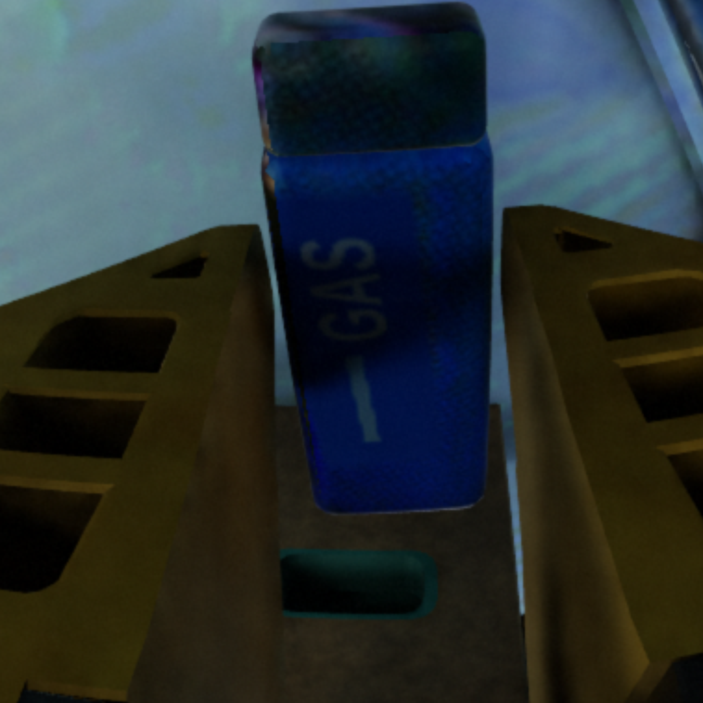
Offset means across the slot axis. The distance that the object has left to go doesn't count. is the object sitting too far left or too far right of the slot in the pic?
too far right
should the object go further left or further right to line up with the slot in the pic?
further left
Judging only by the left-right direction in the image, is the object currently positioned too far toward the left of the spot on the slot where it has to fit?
No
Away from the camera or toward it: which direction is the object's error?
Toward the camera.
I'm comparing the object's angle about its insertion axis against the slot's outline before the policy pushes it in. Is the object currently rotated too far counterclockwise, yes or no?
Yes.
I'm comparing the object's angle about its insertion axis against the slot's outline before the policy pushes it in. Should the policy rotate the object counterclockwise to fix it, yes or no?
No.
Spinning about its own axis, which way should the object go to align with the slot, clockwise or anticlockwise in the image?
It should go clockwise.
